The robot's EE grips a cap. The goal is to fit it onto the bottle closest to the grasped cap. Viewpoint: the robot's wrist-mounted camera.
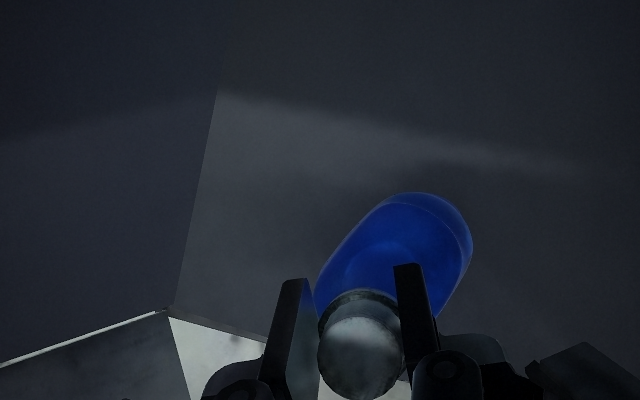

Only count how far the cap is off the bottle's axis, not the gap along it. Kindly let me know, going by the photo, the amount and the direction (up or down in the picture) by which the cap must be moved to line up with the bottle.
Up, 7.1 mm
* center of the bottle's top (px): [374, 296]
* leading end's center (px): [366, 334]
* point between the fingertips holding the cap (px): [357, 304]
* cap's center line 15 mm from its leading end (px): [361, 348]
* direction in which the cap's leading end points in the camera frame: [0.14, 0.00, 0.99]

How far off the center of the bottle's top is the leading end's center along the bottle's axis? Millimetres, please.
Can't tell exactly when looking along the axis: about 13 to 32 mm. A side view would settle it.
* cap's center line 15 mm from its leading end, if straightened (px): [358, 346]
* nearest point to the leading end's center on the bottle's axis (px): [365, 307]
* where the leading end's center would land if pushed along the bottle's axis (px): [375, 319]
